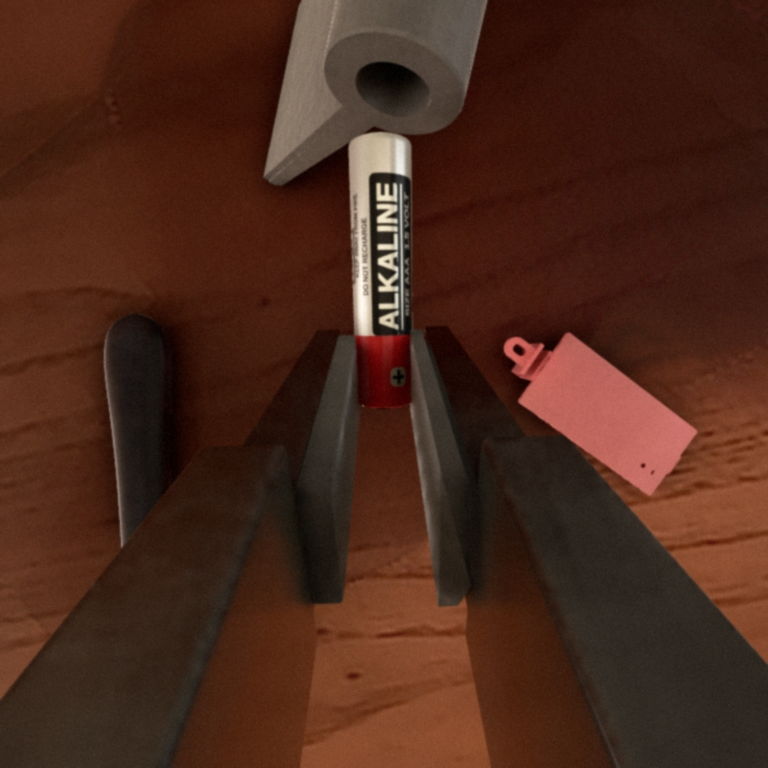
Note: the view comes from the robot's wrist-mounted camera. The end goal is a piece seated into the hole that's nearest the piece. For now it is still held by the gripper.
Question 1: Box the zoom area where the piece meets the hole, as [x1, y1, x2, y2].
[180, 0, 640, 460]
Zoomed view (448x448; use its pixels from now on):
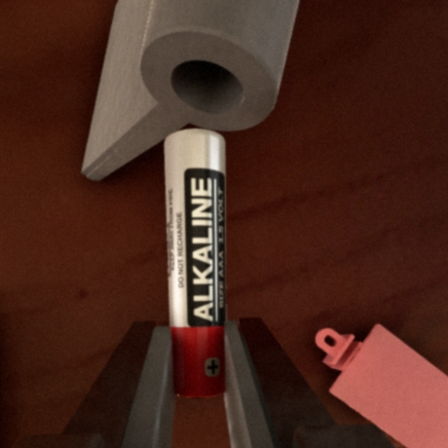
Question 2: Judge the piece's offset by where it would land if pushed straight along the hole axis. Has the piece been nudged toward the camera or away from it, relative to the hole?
Toward it
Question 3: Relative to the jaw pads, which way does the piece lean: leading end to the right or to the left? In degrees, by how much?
Right, 1°
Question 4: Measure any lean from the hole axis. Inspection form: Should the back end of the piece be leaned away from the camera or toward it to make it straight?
The back end should be leaned 5° toward the camera.
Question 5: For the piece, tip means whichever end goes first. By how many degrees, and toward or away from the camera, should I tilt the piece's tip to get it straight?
5 degrees, away from the camera.
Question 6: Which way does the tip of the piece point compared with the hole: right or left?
Left
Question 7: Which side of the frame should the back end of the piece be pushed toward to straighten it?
Left
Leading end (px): (194, 140)
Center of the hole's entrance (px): (207, 89)
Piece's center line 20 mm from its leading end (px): (196, 263)
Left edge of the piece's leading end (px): (164, 139)
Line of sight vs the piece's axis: 69°
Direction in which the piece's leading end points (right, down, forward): [-0.02, -0.99, -0.16]
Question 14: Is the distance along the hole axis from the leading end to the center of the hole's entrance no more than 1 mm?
No
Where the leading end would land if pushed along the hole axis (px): (208, 79)
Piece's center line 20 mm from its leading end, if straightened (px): (168, 257)
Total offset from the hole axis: 3 mm
